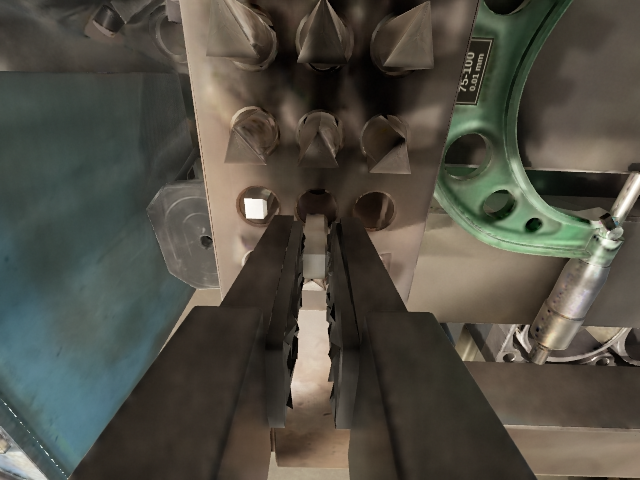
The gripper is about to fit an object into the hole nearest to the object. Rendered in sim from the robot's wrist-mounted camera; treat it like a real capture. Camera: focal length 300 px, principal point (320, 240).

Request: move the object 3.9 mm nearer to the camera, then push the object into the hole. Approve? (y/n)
No. Swing the object's back end 5 degrees further from the camera, pivoting on its leading end. Then make that move, and slide it straight in.
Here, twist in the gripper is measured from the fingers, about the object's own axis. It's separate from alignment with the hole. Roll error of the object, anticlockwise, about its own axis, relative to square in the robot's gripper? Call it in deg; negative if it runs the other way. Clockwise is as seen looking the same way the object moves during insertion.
1
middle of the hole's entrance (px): (316, 209)
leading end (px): (316, 223)
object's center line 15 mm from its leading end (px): (316, 244)
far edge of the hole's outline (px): (315, 228)
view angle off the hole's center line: 23 degrees
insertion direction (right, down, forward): [0.01, -0.48, 0.88]
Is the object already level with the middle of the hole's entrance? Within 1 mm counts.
yes
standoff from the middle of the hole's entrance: 0.9 mm
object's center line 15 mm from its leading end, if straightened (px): (315, 248)
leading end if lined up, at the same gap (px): (316, 210)
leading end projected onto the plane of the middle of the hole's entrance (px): (317, 221)
